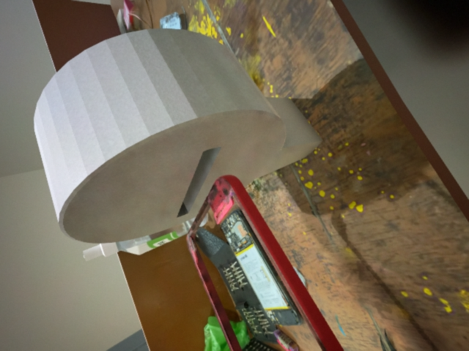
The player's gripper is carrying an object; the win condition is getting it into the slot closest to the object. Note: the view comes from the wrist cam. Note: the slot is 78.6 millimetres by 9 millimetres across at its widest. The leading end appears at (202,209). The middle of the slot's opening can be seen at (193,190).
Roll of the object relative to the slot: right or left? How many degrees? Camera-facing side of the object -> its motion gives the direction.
5 degrees right
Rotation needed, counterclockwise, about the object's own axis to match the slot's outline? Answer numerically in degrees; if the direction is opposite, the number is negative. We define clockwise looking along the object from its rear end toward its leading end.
5
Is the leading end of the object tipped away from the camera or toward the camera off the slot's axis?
Away
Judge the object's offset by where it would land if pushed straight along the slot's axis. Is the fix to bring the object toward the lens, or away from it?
Toward the lens, 3.2 mm.
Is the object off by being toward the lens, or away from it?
Away from the lens, 3.2 mm.
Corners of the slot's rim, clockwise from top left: (203,150), (222,146), (188,213), (176,218)
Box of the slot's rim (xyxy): [176, 146, 222, 218]
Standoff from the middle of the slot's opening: 11.3 mm
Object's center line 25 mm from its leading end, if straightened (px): (223,251)
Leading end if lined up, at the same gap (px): (202,207)
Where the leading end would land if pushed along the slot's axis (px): (194,192)
